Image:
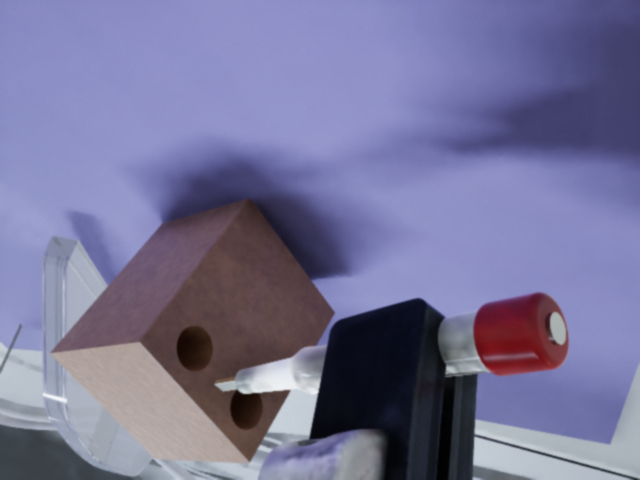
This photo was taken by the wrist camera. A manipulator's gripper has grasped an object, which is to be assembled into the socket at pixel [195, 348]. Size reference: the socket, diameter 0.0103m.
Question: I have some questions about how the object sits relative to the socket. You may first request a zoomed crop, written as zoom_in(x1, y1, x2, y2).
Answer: zoom_in(120, 250, 350, 480)
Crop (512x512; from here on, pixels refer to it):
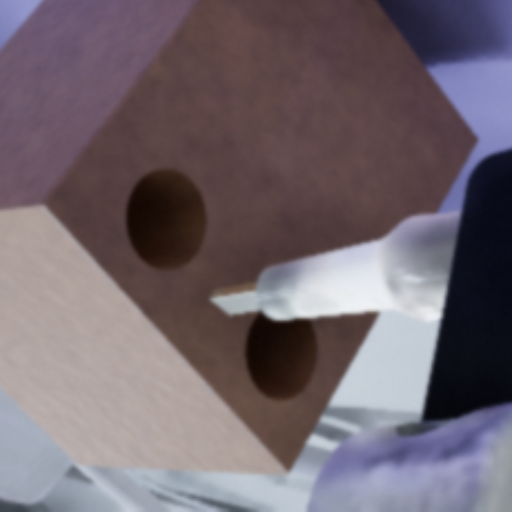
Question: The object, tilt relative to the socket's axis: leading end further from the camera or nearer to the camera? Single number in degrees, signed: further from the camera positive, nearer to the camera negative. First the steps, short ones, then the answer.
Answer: If it were straight, the object would be seen about 40° from end-on
It's seen about 39° from end-on
Its back end leans 40 - 39 = 1° nearer to the camera, so its leading end points further from the camera
Answer: +1
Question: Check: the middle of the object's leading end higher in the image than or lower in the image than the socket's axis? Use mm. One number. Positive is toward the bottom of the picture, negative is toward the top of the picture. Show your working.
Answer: Leading end at [221, 302], socket at [167, 219]
Gap along the axis ≈ 4.8 mm
Pushed straight in, it lands at [190, 304]
Its miss has a component of 86.3 px toward the bottom of the picture
Scale that way ≈ 9.95 px/mm
Offset = 86.3 / 9.95 = 8.7 mm
Answer: +8.7
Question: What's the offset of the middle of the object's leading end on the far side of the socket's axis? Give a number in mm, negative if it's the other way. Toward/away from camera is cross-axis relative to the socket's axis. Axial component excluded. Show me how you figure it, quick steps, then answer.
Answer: Leading end at [221, 302], socket at [167, 219]
Gap along the axis ≈ 4.8 mm
Pushed straight in, it lands at [190, 304]
Its miss has a component of 19.1 px further from the camera
Scale that way ≈ 7.76 px/mm
Offset = 19.1 / 7.76 = 2.5 mm
Answer: +2.5
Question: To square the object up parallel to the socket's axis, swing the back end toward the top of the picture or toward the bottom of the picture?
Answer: Down
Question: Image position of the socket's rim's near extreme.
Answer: [125, 221]
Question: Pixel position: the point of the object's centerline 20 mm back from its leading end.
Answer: [358, 279]
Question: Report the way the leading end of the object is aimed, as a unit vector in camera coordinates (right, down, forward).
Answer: [-0.72, 0.23, 0.65]
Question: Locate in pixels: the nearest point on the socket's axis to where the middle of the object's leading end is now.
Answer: [197, 216]
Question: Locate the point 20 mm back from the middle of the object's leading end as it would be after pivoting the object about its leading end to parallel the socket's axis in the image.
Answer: [362, 294]
